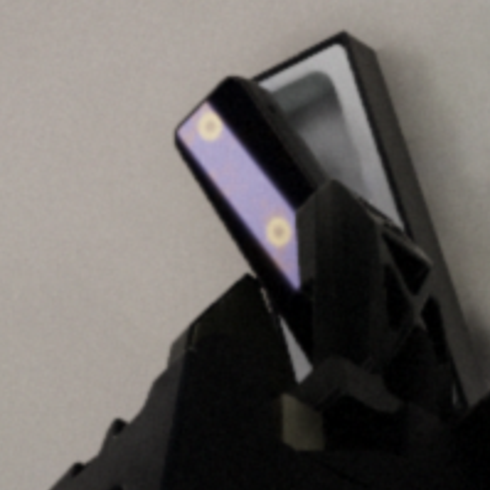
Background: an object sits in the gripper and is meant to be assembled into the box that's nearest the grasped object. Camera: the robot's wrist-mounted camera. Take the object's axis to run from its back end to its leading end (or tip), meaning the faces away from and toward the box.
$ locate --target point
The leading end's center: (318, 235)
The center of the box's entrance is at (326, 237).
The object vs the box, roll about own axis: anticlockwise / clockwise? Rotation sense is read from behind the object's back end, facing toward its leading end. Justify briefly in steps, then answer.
Across its leading end, its midline runs from (235, 112) to (414, 378)
Matched to the box, that would run from (270, 86) to (370, 398)
So it's rolled about 18° anticlockwise
So: Anticlockwise
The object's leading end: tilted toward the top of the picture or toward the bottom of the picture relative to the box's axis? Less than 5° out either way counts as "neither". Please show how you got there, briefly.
Leading end at (318, 235)
10 mm back along its center line: (299, 237)
If it were straight, that would be at (299, 234)
The difference has a component of 2.3 px toward the bottom of the picture
At about 4.06 px/mm, that's 2.3 / 4.06 = 0.6 mm
Its back end leans asin(0.6 / 10) = 3° that way, so its leading end points toward the top of the picture
So: neither
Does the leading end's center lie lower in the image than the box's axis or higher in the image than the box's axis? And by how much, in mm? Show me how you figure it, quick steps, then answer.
Leading end at (318, 235), box at (326, 237)
Gap along the axis ≈ 5.2 mm
Pushed straight in, it lands at (327, 235)
Its miss has a component of 1.9 px toward the top of the picture
Scale that way ≈ 3.75 px/mm
Offset = 1.9 / 3.75 = 0.5 mm
So: Higher, 0.5 mm
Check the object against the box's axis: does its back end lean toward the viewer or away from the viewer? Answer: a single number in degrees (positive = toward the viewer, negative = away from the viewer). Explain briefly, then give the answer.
If it were straight, the object would be seen about 28° from end-on
It's seen about 27° from end-on
Its back end leans 28 - 27 = 1° toward the viewer, so its leading end points away from the viewer
So: 1
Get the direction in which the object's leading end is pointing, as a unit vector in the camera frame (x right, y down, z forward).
[0.45, 0.03, 0.89]
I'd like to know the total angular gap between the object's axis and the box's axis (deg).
3°
